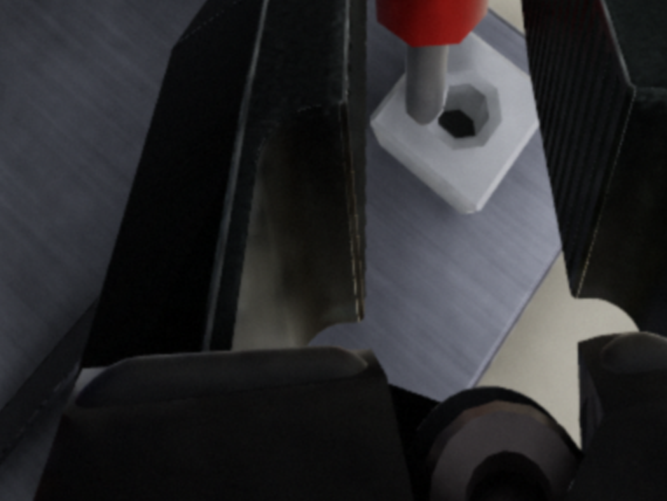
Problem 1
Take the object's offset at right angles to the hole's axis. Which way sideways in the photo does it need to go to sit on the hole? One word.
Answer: right
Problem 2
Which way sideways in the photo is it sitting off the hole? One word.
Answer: left
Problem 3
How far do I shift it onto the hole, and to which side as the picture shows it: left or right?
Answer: 7.0 mm to the right
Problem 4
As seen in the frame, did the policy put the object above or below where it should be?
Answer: Below
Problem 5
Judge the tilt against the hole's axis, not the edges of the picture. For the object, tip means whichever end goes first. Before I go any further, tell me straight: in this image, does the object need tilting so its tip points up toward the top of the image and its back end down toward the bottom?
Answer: Yes
